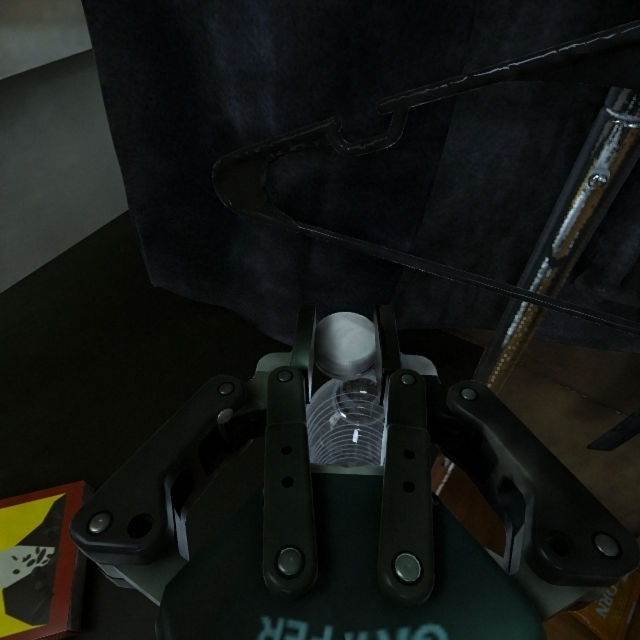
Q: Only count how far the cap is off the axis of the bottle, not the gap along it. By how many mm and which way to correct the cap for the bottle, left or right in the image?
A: 8.6 mm right
